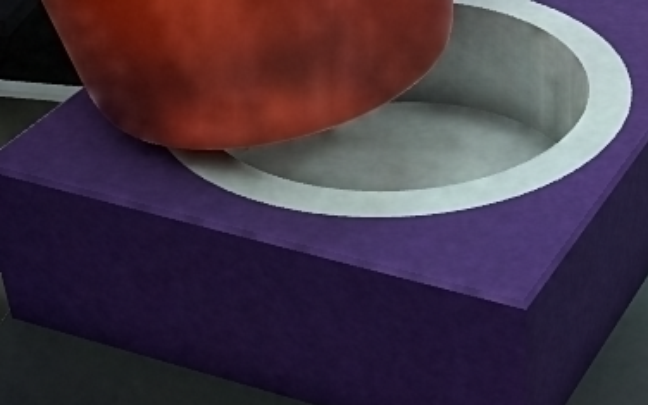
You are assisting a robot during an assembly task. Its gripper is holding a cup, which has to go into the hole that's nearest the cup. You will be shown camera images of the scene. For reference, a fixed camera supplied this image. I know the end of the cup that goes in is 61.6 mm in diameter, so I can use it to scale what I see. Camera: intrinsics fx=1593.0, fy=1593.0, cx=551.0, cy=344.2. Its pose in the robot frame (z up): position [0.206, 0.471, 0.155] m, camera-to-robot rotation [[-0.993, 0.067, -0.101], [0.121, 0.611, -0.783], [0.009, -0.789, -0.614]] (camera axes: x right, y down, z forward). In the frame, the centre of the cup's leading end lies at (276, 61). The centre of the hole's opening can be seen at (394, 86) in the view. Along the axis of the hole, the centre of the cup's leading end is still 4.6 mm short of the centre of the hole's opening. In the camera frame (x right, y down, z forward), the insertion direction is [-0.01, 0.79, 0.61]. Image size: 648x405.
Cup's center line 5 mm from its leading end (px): (269, 32)
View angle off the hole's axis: 61.4°
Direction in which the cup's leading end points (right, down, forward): [0.14, 0.79, 0.60]
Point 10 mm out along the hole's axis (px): (390, 29)
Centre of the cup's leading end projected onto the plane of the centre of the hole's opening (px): (279, 87)
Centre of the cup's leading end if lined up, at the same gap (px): (392, 60)
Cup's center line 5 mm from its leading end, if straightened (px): (273, 32)
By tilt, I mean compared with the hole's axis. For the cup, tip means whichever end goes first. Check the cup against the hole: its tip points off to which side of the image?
Right
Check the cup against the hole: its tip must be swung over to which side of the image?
Left
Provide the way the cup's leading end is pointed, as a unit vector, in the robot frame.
[-0.15, 0.02, -0.99]
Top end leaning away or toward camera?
away
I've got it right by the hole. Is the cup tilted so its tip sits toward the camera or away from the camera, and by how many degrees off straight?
Tip toward the camera, 1.6°
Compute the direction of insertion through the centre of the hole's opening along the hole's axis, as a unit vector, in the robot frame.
[0.00, 0.00, -1.00]
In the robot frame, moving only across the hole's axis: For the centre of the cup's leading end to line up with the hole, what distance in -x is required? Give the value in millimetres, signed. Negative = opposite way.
+18
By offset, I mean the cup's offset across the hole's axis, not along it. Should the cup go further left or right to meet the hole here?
right
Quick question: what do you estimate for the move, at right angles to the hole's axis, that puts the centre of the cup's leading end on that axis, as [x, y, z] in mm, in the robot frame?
[-18.1, 1.6, 0.0]
